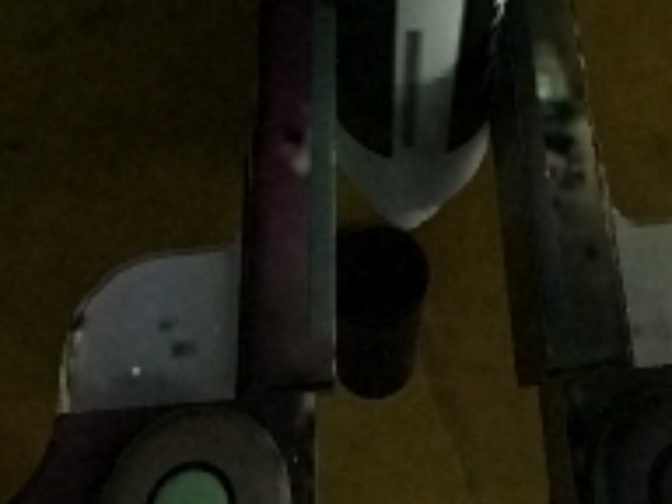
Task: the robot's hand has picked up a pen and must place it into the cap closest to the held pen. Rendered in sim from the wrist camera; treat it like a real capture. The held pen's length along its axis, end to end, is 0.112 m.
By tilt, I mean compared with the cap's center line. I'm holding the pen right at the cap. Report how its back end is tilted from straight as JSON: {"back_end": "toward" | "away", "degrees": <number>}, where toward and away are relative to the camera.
{"back_end": "toward", "degrees": 8}
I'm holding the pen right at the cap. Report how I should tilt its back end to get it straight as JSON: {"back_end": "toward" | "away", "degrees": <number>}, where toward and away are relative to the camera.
{"back_end": "away", "degrees": 8}
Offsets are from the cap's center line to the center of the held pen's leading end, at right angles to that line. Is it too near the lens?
Yes
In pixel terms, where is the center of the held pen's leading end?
(406, 208)
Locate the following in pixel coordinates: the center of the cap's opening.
(377, 275)
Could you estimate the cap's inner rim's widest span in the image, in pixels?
86 px
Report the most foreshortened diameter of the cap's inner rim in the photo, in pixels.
82 px
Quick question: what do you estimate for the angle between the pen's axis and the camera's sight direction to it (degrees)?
20 degrees
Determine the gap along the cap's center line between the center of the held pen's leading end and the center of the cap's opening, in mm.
21.3 mm
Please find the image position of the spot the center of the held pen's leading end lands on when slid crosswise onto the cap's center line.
(379, 195)
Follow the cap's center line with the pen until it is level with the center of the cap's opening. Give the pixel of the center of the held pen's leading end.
(401, 288)
